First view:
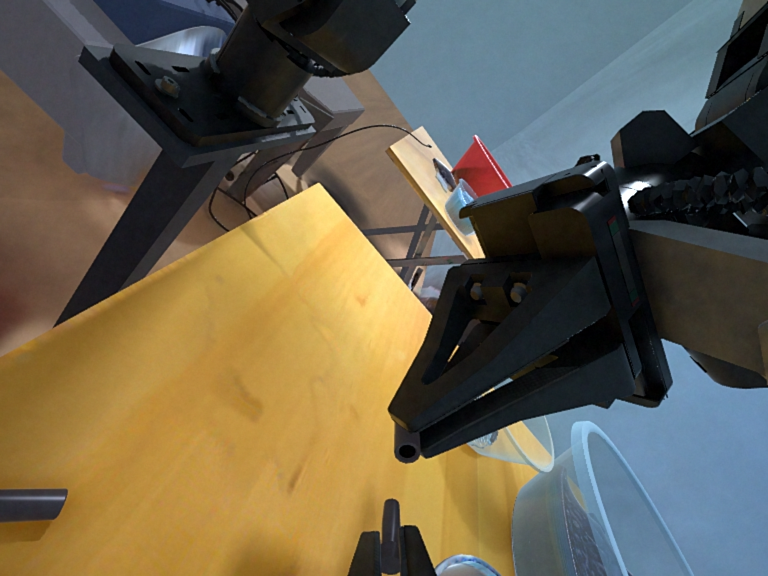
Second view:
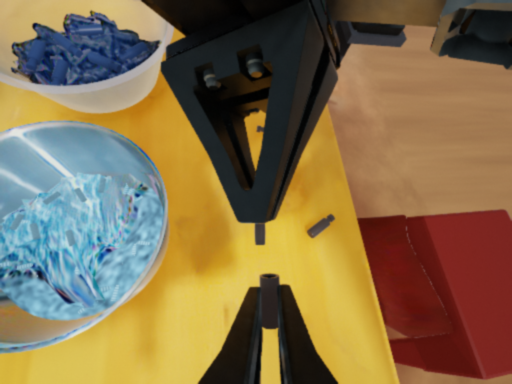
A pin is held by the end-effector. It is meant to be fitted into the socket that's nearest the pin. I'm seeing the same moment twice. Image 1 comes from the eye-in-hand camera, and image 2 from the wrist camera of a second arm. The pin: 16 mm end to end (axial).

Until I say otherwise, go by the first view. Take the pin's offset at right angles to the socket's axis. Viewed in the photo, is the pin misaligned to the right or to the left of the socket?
Left
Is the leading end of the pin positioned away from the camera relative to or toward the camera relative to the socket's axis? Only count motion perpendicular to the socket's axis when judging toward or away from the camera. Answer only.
Away
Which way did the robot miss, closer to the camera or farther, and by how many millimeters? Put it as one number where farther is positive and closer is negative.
+6.7 mm
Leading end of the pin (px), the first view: (391, 504)
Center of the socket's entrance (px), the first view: (407, 452)
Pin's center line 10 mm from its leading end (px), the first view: (390, 540)
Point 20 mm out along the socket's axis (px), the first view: (408, 513)
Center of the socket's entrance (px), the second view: (269, 275)
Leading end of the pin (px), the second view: (260, 244)
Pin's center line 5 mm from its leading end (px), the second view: (260, 233)
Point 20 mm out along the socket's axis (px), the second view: (268, 228)
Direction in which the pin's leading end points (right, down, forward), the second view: [0.02, 0.99, -0.11]
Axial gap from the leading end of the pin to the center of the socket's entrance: 12.3 mm
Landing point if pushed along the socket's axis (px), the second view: (260, 271)
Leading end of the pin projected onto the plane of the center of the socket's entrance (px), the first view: (392, 469)
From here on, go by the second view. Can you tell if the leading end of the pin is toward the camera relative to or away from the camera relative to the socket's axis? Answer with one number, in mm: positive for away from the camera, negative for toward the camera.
+7.2
